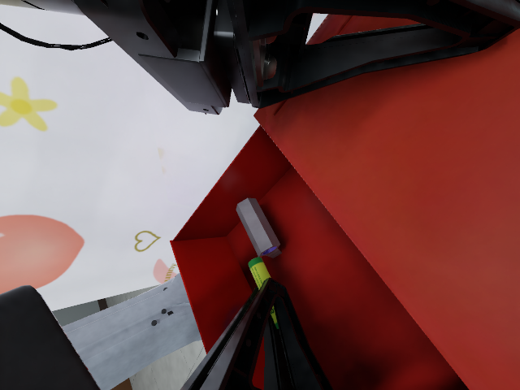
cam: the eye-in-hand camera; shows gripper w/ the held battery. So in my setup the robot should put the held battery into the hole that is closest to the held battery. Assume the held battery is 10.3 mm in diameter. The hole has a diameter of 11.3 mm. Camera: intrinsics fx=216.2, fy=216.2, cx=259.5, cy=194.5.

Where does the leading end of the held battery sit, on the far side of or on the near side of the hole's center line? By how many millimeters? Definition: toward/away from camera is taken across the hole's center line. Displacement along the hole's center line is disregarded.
Can't tell exactly from this view: somewhere between 19 mm to the near side and 4 mm to the near side. A closer look or another angle would help.

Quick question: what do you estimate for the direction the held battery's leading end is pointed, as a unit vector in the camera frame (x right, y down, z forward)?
[-0.43, -0.72, 0.54]

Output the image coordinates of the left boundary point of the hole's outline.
(262, 254)

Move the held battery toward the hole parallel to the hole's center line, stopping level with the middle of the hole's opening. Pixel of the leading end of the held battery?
(252, 255)

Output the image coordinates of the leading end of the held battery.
(253, 259)

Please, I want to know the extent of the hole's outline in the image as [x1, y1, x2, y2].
[262, 246, 276, 254]

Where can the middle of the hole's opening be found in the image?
(269, 250)

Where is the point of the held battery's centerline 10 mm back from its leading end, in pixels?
(260, 272)

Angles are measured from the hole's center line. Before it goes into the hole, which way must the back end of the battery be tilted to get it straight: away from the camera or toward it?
The back end must be tilted 7° away from the camera.

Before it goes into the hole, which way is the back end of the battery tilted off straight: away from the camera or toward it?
The back end is tilted 7° toward the camera.

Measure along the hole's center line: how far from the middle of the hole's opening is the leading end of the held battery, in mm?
3 mm
